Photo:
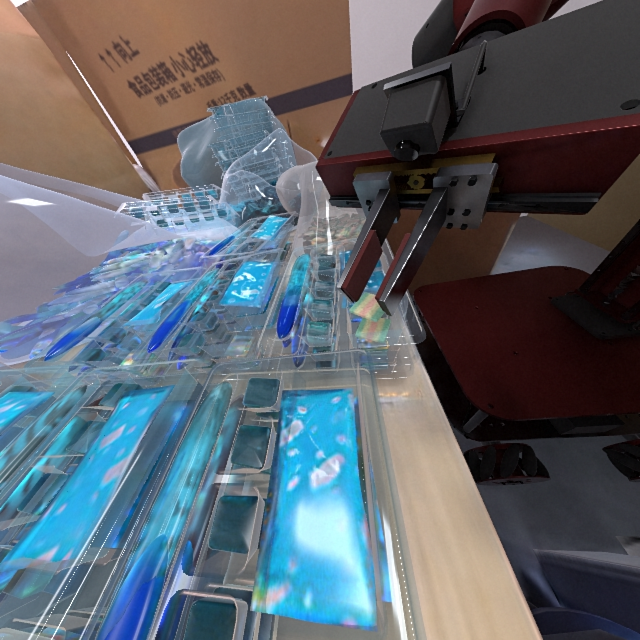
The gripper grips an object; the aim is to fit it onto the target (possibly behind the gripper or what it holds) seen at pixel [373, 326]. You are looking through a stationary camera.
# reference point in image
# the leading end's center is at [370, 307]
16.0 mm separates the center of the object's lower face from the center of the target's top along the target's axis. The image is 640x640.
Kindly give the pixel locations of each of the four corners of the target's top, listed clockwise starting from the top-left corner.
[363, 314], [391, 319], [384, 341], [354, 334]
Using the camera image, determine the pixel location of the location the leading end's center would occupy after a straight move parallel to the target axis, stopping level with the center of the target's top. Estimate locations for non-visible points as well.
[370, 323]
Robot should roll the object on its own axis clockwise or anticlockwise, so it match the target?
anticlockwise
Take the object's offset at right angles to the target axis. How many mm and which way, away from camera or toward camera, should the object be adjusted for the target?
3.0 mm toward the camera.
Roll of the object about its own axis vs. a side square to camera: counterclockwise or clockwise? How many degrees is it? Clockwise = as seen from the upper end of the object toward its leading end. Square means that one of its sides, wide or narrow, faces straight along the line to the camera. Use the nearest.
30 deg clockwise
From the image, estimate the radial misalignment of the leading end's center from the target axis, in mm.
3.4
